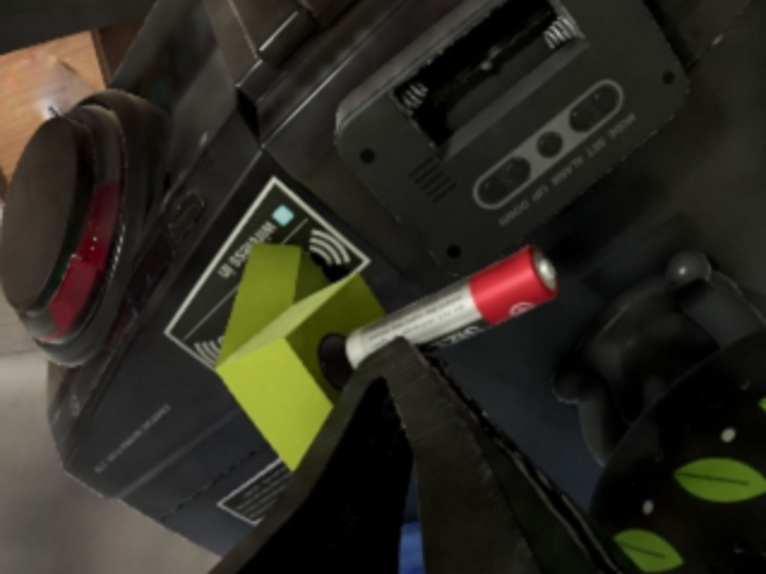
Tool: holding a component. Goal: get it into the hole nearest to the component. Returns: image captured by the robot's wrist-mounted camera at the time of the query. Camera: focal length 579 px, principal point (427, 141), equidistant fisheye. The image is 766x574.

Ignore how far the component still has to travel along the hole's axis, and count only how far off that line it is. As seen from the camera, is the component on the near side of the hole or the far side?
far
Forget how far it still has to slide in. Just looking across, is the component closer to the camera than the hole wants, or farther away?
farther away
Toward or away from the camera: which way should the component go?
Toward the camera
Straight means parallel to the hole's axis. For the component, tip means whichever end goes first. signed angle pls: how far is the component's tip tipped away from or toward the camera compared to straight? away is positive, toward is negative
-2°
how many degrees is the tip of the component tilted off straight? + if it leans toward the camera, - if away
+2°
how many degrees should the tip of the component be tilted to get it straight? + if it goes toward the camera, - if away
-2°
